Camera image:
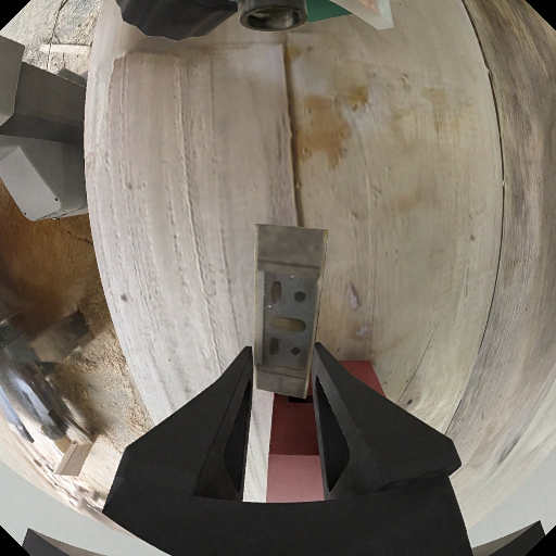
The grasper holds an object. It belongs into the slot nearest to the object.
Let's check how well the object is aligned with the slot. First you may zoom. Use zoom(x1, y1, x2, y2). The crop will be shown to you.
zoom(100, 210, 380, 490)
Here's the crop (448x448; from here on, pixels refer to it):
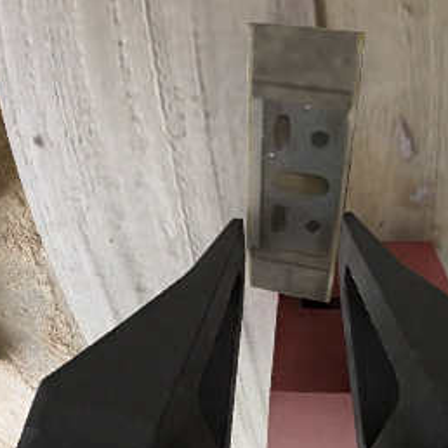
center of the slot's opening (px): [348, 303]
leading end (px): [288, 291]
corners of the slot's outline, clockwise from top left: [301, 295], [392, 297], [395, 309], [301, 308]
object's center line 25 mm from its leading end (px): [293, 231]
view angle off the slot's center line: 46.5°
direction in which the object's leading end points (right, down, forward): [-0.05, 0.93, 0.36]
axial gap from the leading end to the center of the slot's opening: 1.4 mm
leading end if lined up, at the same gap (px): [349, 300]
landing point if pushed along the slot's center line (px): [288, 294]
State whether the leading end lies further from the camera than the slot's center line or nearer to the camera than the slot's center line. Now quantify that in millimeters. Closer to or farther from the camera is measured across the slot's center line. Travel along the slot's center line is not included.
further, 0.7 mm
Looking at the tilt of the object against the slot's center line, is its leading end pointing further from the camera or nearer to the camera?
further
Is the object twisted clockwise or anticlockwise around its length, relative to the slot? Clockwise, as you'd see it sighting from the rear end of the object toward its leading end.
clockwise
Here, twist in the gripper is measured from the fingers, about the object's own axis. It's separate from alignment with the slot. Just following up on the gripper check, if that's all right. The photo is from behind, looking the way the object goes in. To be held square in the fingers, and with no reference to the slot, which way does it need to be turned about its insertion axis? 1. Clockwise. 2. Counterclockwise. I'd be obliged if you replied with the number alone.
2
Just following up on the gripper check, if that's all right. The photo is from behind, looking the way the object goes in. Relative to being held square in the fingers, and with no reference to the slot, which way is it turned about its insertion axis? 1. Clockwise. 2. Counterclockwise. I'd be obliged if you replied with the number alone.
1
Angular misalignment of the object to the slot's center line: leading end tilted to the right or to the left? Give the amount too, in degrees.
left, 0.2°
